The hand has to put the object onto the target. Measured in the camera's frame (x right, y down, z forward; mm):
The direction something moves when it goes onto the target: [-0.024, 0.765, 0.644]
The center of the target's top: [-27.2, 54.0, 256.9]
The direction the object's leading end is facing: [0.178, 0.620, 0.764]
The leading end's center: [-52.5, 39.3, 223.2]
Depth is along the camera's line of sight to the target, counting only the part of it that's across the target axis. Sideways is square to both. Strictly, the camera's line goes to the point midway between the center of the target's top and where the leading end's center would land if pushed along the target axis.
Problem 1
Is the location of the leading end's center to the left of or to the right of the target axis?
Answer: Left
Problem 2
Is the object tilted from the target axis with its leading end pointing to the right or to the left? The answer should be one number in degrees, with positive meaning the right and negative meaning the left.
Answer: 14
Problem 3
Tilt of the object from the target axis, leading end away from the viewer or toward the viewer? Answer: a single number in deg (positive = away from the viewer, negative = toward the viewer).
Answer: 8
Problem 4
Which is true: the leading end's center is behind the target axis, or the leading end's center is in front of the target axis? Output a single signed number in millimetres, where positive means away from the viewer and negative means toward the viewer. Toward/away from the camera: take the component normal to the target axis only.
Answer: -10.1
